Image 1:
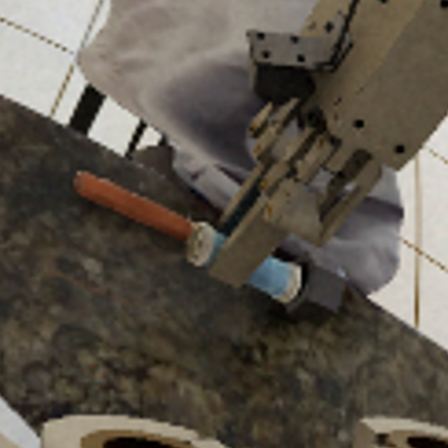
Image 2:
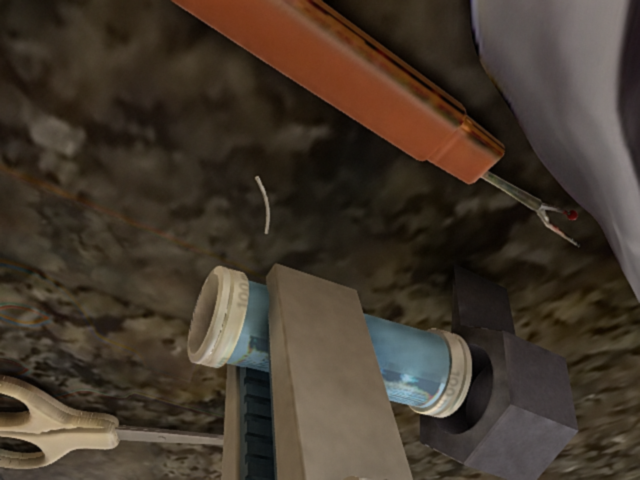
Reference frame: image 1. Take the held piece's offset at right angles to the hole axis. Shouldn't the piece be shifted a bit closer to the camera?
Yes
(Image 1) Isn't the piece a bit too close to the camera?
No
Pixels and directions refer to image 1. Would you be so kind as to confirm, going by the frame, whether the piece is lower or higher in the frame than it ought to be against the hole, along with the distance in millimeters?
Lower, 3.3 mm
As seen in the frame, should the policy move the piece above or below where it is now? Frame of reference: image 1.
Above
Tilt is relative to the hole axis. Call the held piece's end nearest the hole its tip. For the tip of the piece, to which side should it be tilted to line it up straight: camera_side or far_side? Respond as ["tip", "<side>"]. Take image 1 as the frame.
["tip", "camera_side"]
